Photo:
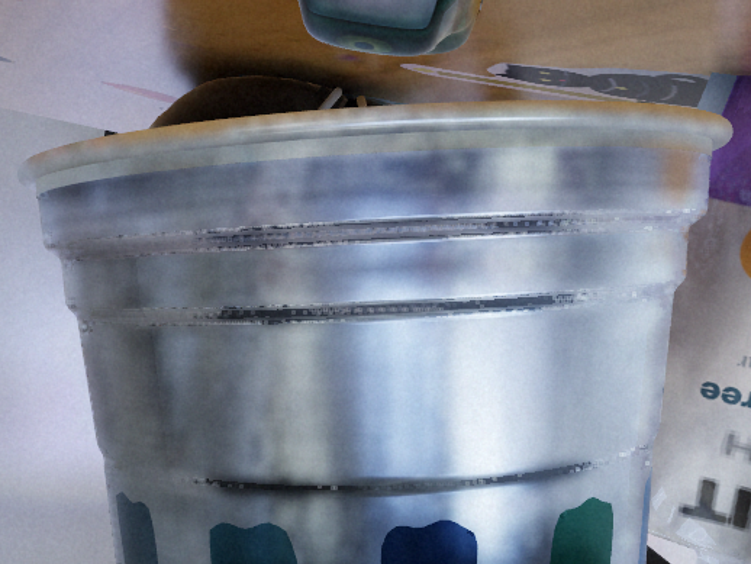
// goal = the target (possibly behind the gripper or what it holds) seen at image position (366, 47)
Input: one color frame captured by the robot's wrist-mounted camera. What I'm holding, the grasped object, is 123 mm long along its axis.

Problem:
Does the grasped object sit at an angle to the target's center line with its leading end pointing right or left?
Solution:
Left
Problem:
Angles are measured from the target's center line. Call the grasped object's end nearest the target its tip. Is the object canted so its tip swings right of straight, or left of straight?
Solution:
Left
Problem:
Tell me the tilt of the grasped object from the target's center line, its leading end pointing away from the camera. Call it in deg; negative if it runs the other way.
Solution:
0
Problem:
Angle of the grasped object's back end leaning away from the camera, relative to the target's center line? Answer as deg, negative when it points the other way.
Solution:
0
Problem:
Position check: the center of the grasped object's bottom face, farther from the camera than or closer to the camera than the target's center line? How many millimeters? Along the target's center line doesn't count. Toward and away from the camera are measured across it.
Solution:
2 mm farther
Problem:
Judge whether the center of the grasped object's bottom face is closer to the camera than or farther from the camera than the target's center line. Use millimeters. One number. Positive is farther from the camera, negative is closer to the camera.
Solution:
2
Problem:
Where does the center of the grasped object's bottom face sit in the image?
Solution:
(360, 154)
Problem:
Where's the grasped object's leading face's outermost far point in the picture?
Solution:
(353, 180)
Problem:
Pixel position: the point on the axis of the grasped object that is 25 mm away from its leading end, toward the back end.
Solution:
(365, 329)
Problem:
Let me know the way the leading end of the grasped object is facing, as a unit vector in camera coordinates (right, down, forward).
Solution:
[-0.05, -0.99, -0.15]
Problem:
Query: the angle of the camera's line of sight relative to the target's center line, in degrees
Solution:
79
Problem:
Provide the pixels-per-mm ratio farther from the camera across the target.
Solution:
1.5
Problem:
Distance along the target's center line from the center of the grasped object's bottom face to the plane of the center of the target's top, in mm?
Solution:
14 mm
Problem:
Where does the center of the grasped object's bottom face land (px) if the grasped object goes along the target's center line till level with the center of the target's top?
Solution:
(380, 53)
